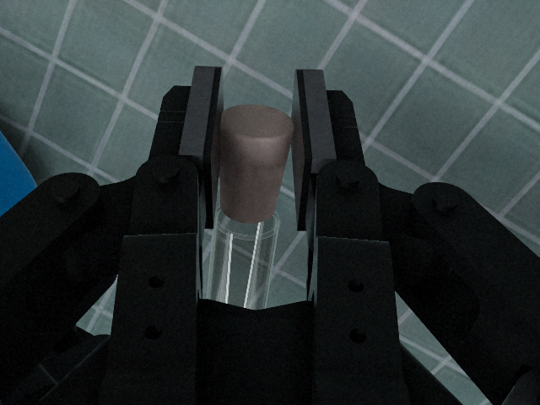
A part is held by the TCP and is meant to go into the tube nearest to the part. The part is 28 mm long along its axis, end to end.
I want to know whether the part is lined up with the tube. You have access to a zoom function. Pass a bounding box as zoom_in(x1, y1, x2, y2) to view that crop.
zoom_in(150, 80, 360, 290)
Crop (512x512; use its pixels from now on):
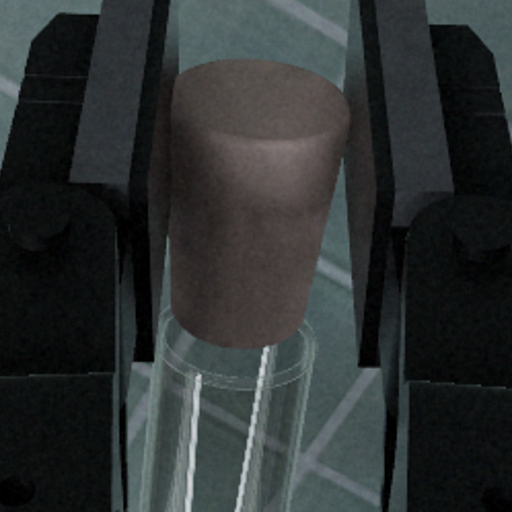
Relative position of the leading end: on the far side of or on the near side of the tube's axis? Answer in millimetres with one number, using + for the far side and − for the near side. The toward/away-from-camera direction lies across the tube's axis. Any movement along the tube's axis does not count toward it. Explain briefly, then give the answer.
Leading end at (237, 311), tube at (236, 334)
Gap along the axis ≈ 4.3 mm
Pushed straight in, it lands at (233, 342)
Its miss has a component of 8.1 px to the near side
Scale that way ≈ 4.71 px/mm
Offset = 8.1 / 4.71 = 1.7 mm
=> -1.7
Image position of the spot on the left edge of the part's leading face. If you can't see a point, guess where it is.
(170, 304)
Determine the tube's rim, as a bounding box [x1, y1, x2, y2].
[164, 296, 306, 375]
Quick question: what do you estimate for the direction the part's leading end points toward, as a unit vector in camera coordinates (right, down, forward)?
[-0.11, 0.82, 0.57]
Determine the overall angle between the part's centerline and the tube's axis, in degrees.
3
